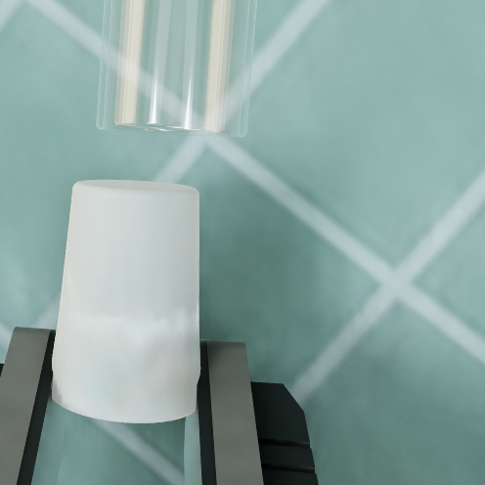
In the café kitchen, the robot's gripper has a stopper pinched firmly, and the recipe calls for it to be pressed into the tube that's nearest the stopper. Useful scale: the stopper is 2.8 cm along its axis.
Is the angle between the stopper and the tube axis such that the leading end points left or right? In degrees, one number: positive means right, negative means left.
-1
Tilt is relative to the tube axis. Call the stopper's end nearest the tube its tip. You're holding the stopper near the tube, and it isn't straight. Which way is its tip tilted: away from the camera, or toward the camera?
toward
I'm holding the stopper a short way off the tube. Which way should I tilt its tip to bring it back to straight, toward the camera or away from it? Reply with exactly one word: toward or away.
away
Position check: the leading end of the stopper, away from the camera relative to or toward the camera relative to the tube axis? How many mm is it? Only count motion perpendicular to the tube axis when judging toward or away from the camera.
Can't tell exactly from this view: probably between 25 mm toward and 5 mm toward. A closer look or another angle would help.
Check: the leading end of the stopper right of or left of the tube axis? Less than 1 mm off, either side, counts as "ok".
left
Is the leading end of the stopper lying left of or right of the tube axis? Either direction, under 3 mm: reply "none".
left
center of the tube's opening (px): (170, 132)
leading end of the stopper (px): (135, 184)
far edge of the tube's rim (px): (168, 133)
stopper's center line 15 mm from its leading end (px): (129, 300)
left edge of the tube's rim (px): (102, 128)
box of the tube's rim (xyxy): [102, 128, 239, 135]
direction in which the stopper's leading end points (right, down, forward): [0.04, -0.99, -0.13]
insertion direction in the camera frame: [0.06, -0.99, -0.09]
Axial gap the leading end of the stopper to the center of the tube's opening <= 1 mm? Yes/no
no
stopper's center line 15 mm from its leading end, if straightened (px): (127, 301)
